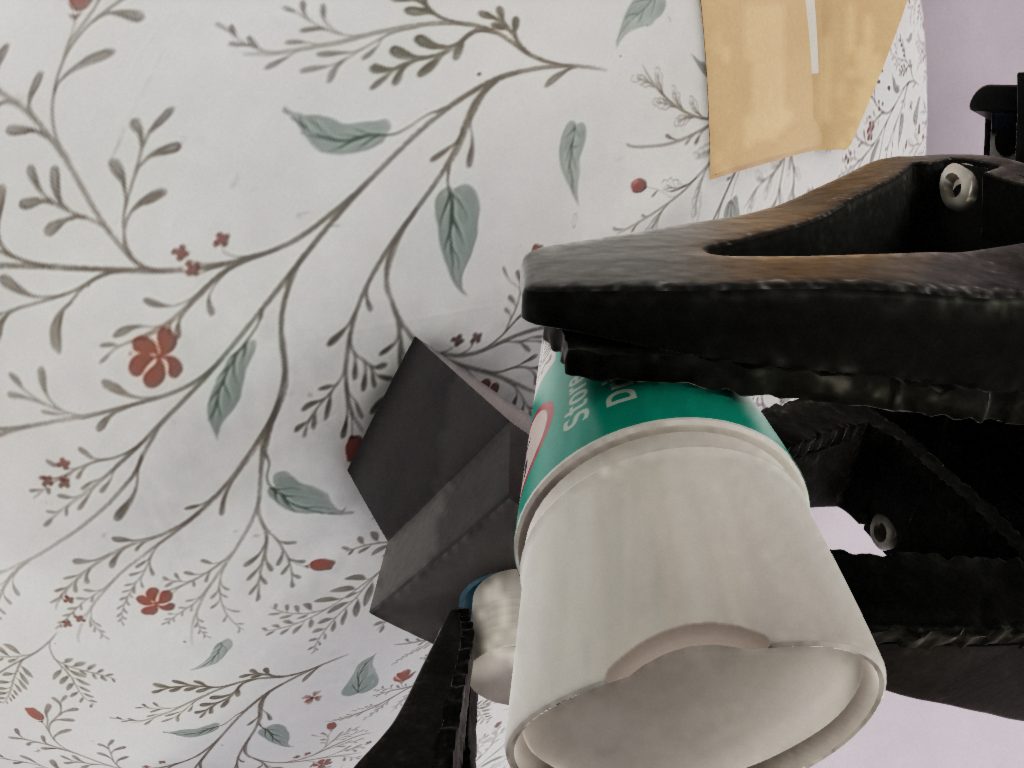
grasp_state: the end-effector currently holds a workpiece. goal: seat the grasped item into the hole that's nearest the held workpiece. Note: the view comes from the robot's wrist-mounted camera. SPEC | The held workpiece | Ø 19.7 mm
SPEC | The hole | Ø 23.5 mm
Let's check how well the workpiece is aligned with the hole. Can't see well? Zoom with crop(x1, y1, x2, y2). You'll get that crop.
crop(410, 470, 650, 710)
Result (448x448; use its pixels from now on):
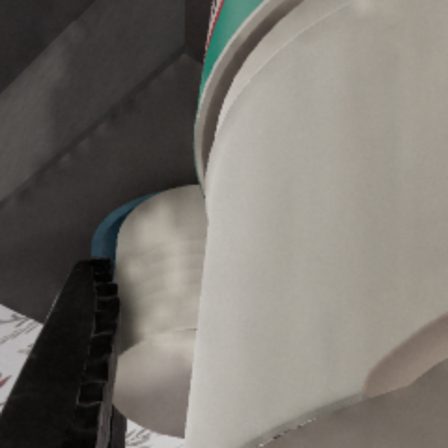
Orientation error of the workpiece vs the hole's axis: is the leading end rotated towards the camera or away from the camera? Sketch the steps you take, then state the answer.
If it were straight, the workpiece would be seen about 53° from end-on
It's seen about 45° from end-on
Its rear end leans 53 - 45 = 8° towards the camera, so its leading end points away from the camera
=> away
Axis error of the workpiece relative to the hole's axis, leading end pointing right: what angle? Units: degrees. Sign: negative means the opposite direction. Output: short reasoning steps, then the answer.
Leading end at (204, 246)
10 mm back along its center line: (205, 312)
If it were straight, that would be at (204, 319)
The difference has a component of 1.1 px right
At about 9.51 px/mm, that's 1.1 / 9.51 = 0.1 mm
Its rear end leans asin(0.1 / 10) = 1° that way, so its leading end points left
=> -1
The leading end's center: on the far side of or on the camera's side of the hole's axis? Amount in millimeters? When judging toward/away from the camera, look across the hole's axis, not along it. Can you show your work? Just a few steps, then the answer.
Leading end at (204, 246), hole at (200, 256)
Gap along the axis ≈ 1.9 mm
Pushed straight in, it lands at (204, 233)
Its miss has a component of 22.6 px towards the camera
Scale that way ≈ 5.04 px/mm
Offset = 22.6 / 5.04 = 4.5 mm
=> camera's side, 4.5 mm
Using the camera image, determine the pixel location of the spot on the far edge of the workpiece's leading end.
(204, 302)
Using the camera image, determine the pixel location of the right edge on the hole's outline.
(300, 255)
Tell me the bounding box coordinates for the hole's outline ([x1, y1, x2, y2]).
[100, 194, 300, 309]
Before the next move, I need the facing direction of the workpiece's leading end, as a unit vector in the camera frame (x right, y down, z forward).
[0.00, -0.35, 0.94]
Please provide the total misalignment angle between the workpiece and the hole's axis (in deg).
8 degrees
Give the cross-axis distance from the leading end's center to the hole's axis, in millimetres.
4.5 mm
